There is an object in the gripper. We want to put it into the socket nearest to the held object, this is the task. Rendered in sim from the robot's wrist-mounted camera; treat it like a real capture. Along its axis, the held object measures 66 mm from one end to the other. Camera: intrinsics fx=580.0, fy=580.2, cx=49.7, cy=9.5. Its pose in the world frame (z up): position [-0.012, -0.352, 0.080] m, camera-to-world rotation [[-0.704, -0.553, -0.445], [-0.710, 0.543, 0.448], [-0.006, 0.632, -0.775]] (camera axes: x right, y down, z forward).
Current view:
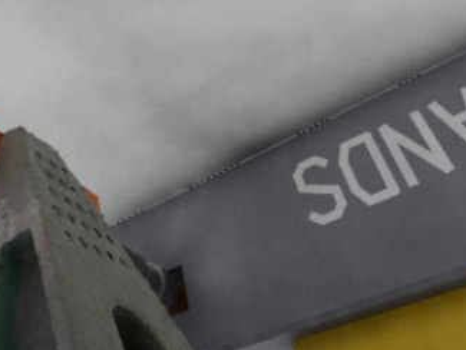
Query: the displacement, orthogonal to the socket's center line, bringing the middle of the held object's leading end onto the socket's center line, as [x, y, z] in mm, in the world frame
[0.0, 0.3, -0.3]
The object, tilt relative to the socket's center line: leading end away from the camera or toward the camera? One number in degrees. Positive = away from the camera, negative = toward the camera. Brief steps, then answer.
If it were straight, the object would be seen about 42° from end-on
It's seen about 29° from end-on
Its tail end leans 42 - 29 = 13° toward the camera, so its leading end points away from the camera
=> 13
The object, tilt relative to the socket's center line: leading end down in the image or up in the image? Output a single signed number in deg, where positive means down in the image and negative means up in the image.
-1
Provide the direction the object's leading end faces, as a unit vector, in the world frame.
[-0.98, 0.17, -0.14]
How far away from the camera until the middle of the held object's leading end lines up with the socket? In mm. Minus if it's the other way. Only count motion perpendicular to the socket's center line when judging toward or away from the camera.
0.4
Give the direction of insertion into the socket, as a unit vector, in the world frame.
[-1.00, 0.00, 0.01]
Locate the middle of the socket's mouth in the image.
(167, 293)
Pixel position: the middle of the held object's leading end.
(161, 290)
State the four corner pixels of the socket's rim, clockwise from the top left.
(147, 279), (181, 264), (189, 309), (152, 323)
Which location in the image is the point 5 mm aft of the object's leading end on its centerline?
(150, 285)
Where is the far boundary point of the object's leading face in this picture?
(146, 282)
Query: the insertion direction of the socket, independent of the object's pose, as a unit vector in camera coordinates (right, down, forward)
[0.70, 0.56, 0.44]
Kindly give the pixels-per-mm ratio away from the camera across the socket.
3.8
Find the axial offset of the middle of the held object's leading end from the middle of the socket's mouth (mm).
2.5 mm
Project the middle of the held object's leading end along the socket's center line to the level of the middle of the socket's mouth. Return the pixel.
(168, 295)
